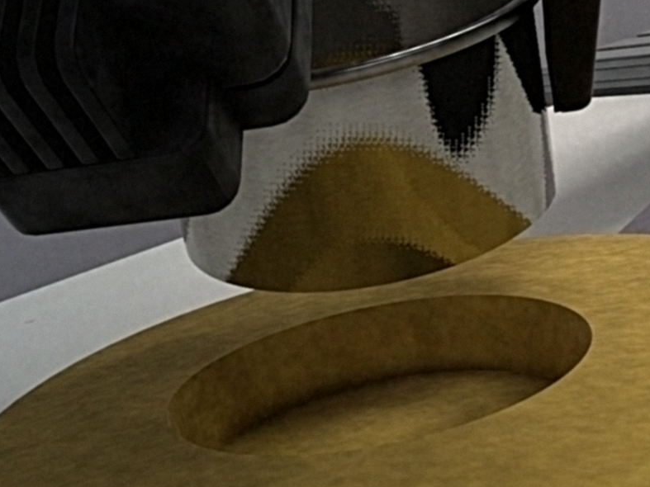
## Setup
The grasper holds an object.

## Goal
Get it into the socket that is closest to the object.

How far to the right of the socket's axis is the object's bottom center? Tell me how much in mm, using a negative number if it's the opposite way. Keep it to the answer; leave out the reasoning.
+5.0
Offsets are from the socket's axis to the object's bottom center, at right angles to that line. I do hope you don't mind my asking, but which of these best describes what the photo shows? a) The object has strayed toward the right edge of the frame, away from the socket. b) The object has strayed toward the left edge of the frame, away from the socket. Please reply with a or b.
a
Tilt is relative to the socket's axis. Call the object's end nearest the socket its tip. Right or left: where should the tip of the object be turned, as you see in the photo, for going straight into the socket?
right
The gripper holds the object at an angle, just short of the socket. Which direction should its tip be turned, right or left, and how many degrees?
Right, 2 degrees
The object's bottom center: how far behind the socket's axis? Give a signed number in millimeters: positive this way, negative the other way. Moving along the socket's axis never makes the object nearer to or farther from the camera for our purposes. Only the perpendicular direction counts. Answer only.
+30.3
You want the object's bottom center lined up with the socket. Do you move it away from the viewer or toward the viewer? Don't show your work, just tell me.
Toward
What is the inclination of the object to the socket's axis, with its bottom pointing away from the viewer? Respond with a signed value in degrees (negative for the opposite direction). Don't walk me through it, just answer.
+11
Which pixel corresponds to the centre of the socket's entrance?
(371, 365)
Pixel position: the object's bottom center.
(364, 205)
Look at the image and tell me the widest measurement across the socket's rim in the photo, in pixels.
434 px
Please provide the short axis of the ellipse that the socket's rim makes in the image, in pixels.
138 px
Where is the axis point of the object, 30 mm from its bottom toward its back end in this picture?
(332, 44)
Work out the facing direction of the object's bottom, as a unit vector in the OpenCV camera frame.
[0.24, 0.90, 0.35]
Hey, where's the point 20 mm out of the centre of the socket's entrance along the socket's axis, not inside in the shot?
(342, 244)
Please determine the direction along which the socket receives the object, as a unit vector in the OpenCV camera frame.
[0.25, 0.95, 0.16]
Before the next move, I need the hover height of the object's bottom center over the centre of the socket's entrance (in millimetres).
19.3 mm
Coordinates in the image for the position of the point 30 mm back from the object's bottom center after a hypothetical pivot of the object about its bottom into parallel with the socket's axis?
(325, 40)
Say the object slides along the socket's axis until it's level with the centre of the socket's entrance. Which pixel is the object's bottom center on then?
(388, 307)
